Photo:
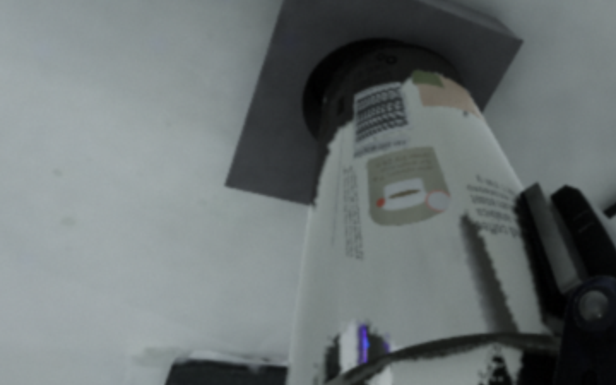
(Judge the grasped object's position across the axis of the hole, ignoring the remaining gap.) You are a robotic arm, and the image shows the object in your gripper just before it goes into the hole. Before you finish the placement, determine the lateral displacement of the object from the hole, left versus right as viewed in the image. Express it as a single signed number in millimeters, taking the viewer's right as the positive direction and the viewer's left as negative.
+9.3 mm

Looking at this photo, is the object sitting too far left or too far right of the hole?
It's sitting too far right.

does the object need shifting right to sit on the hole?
no

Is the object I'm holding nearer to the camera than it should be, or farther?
It's farther than it should be.

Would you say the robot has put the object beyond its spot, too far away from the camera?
Yes
